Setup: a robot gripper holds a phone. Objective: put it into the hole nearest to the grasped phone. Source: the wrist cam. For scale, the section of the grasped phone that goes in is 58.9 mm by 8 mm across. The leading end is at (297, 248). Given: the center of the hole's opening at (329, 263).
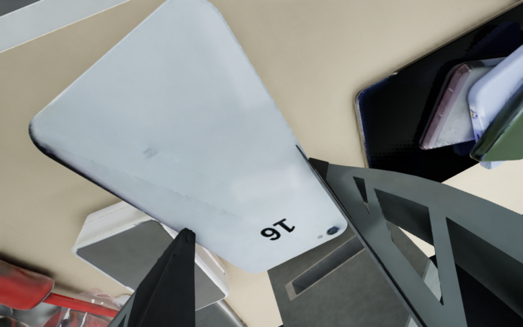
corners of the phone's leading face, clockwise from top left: (257, 260), (337, 220), (344, 233), (259, 274)
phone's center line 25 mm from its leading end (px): (275, 227)
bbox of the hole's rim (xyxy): [291, 230, 373, 295]
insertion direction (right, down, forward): [0.63, 0.53, 0.56]
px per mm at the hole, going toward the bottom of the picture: 1.6
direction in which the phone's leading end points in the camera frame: [0.51, 0.62, 0.59]
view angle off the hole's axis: 28°
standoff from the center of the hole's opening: 36.1 mm
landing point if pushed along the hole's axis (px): (328, 265)
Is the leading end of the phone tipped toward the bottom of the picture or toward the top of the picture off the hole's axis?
down
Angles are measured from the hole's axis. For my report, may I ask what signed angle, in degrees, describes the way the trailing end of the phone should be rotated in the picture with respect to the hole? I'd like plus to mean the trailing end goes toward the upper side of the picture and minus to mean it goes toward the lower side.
-7°
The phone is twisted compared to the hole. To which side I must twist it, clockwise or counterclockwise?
Counterclockwise
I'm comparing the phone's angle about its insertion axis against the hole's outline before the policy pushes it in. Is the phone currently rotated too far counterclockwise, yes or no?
No.
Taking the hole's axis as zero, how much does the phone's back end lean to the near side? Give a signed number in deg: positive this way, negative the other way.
+5
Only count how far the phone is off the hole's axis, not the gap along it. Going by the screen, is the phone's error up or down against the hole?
The error is down on the screen.
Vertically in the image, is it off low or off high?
Low
